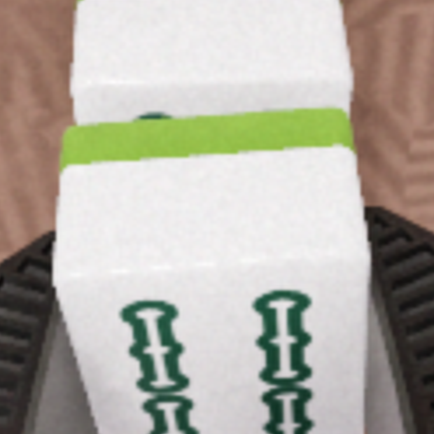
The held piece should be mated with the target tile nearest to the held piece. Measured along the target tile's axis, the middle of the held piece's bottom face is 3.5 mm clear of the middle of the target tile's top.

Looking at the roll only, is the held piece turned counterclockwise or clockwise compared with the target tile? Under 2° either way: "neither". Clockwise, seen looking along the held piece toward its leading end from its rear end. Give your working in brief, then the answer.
Across its leading end, its midline runs from (92, 250) to (347, 231)
Matched to the target tile, that would run from (91, 244) to (346, 237)
So it's rolled about 4° counterclockwise
So: counterclockwise
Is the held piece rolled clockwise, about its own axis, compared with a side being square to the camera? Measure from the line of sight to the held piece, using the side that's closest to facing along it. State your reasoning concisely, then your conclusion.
Across its leading end, its midline runs from (92, 250) to (347, 231)
Square to the camera, that would run from (91, 246) to (347, 235)
So it's rolled about 3° counterclockwise
So: no
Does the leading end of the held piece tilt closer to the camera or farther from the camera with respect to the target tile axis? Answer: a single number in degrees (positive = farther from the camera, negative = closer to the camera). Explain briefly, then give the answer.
Leading end at (220, 240)
20 mm back along its center line: (225, 357)
If it were straight, that would be at (225, 357)
The difference has a component of 0.4 px farther from the camera
At about 4.49 px/mm, that's 0.4 / 4.49 = 0.1 mm
Its rear end leans asin(0.1 / 20) = 0° that way
So: 0
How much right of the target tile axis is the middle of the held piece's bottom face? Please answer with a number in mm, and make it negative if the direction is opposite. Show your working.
Leading end at (220, 240), target tile at (215, 214)
Gap along the axis ≈ 3.5 mm
Pushed straight on, it lands at (219, 222)
Its miss has a component of 3.2 px right
Scale that way ≈ 7.07 px/mm
Offset = 3.2 / 7.07 = 0.5 mm
So: 0.5
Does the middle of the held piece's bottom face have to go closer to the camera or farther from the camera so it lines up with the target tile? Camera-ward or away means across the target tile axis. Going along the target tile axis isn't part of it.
closer
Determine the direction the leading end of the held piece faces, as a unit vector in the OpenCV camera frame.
[-0.07, -0.77, 0.63]
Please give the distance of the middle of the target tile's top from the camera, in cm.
16.2 cm
